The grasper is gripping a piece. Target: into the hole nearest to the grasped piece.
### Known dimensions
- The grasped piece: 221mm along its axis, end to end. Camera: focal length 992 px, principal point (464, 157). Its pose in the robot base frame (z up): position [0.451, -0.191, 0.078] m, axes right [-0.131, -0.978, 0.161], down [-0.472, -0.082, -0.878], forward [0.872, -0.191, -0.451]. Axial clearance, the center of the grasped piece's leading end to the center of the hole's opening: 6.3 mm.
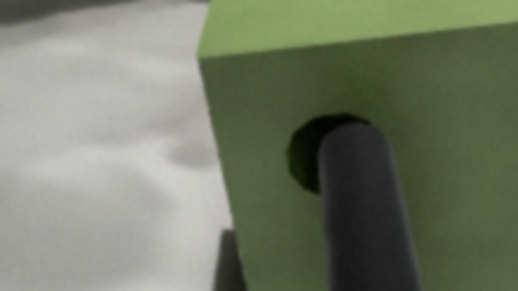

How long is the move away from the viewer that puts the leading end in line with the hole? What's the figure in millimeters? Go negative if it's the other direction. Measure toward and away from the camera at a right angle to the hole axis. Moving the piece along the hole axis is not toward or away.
+3.8
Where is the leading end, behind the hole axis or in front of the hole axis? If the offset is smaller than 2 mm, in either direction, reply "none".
In front
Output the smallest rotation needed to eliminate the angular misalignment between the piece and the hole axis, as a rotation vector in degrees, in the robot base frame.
[0, 0, 1]
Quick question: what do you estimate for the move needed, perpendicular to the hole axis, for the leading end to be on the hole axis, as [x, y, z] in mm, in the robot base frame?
[0.0, 1.3, -4.0]
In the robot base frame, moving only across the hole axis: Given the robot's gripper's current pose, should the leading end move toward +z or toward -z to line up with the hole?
-z
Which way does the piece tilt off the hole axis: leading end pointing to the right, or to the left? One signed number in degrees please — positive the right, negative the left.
+0.5
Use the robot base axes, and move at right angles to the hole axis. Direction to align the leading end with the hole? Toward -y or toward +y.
+y
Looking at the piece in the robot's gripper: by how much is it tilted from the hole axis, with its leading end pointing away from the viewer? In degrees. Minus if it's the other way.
0.0
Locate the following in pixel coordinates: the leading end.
(355, 151)
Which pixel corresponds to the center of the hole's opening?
(336, 156)
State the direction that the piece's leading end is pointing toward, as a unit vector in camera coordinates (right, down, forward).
[-0.12, -0.47, 0.87]
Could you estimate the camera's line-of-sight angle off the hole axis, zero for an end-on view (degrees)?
28.1°
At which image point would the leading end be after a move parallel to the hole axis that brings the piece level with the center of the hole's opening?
(353, 121)
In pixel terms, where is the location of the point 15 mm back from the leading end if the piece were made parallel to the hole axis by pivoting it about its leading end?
(362, 239)
